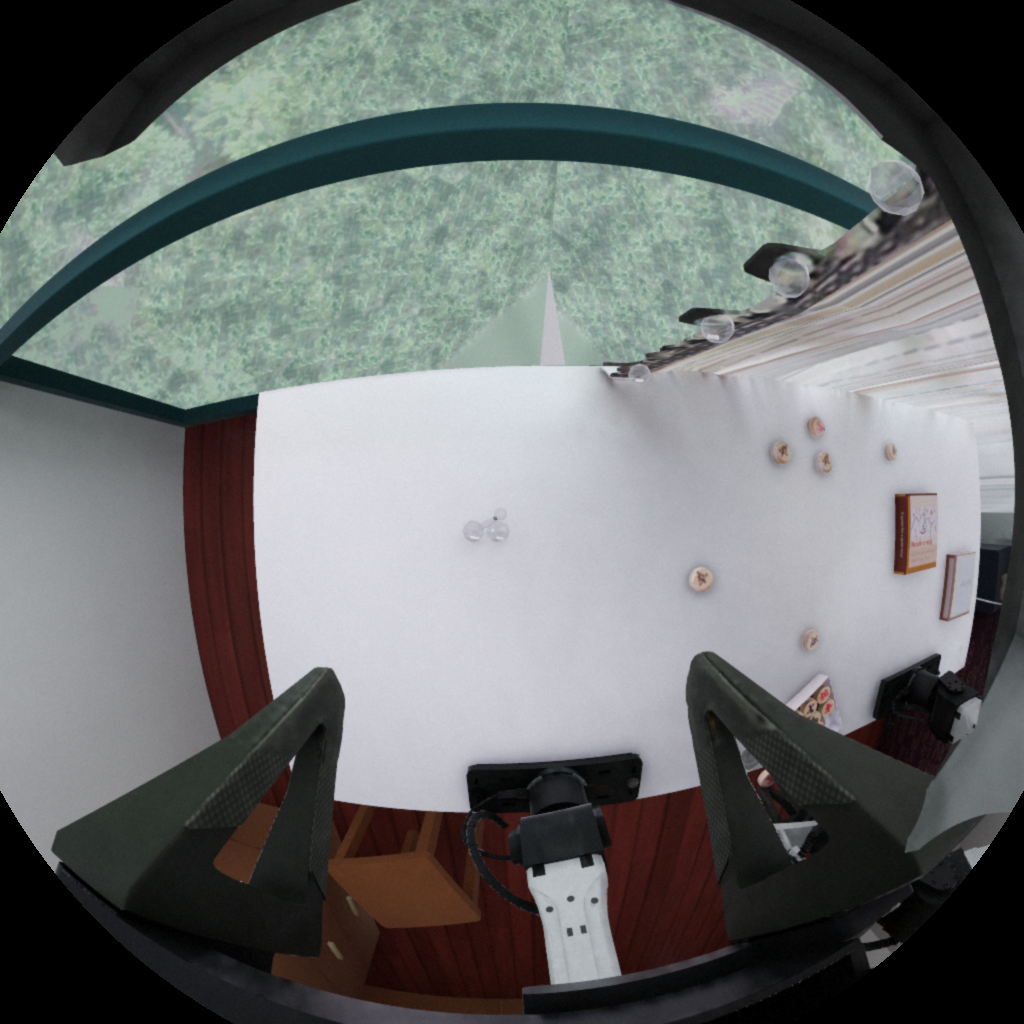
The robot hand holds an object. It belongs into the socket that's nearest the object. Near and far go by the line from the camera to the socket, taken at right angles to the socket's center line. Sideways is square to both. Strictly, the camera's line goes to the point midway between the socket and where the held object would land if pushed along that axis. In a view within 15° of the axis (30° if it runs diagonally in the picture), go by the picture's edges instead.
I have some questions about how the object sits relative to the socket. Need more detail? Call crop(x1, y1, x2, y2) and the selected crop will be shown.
crop(710, 710, 810, 810)
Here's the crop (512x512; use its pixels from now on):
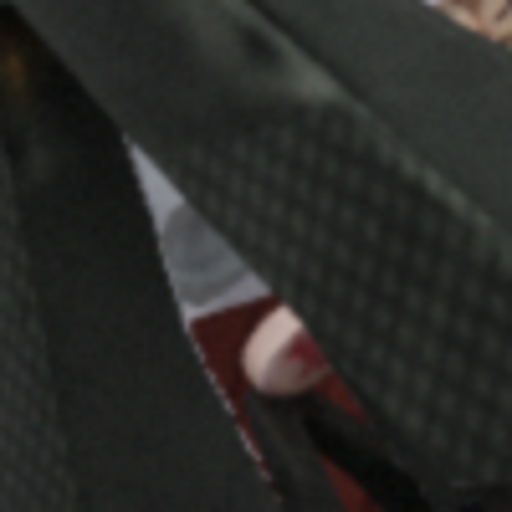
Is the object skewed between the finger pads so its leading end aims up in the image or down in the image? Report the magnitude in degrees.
Can't tell exactly from this view: probably between 19 deg up and 12 deg down. I'd look again from closer, or from another side.
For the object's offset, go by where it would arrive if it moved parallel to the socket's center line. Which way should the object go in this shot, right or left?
It should go right.
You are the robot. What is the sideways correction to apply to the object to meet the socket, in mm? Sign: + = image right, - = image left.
+4.6 mm
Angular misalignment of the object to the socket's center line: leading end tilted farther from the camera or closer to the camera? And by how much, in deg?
3 deg closer
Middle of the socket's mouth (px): x=222, y=235
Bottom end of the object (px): x=290, y=332
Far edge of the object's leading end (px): x=310, y=351
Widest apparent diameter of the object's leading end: 117 px
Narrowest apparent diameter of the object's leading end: 56 px
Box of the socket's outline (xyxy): [172, 184, 272, 284]
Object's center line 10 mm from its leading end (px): x=309, y=358
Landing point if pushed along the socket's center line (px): x=201, y=241
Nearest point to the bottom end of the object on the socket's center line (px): x=312, y=324
